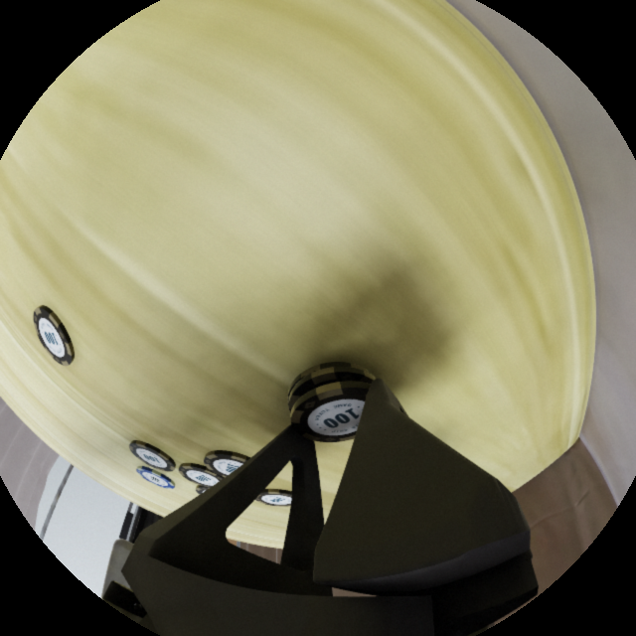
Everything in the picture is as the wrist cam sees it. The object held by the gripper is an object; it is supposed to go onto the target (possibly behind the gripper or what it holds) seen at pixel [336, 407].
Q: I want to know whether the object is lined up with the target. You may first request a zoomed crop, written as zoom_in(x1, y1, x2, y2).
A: zoom_in(240, 310, 420, 490)
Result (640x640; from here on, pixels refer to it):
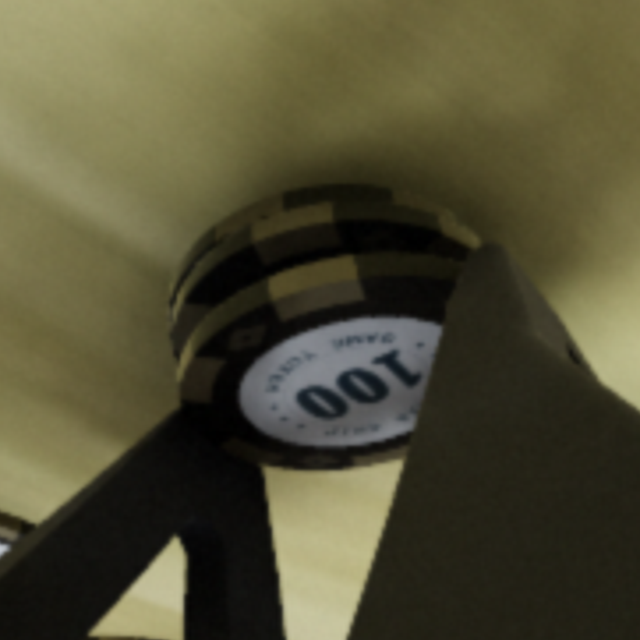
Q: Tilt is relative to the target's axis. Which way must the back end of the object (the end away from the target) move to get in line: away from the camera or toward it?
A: Toward it
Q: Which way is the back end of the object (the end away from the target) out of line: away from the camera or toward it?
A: Away from the camera
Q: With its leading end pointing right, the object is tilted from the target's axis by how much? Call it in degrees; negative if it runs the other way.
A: -2
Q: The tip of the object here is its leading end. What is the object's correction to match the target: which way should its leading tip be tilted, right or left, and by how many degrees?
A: Right, 2 degrees
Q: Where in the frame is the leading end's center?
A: (353, 366)
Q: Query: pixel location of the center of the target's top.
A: (343, 345)
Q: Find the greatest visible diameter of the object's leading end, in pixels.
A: 347
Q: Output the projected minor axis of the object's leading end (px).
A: 191
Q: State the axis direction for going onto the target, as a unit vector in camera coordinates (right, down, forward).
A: [-0.04, -0.48, 0.88]
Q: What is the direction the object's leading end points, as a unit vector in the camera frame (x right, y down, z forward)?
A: [-0.09, -0.54, 0.83]
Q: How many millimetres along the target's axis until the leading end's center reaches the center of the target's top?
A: 3 mm
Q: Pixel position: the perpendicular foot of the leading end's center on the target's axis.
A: (345, 365)
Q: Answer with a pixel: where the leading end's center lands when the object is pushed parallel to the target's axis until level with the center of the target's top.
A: (350, 346)
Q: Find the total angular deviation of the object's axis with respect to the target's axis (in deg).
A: 5
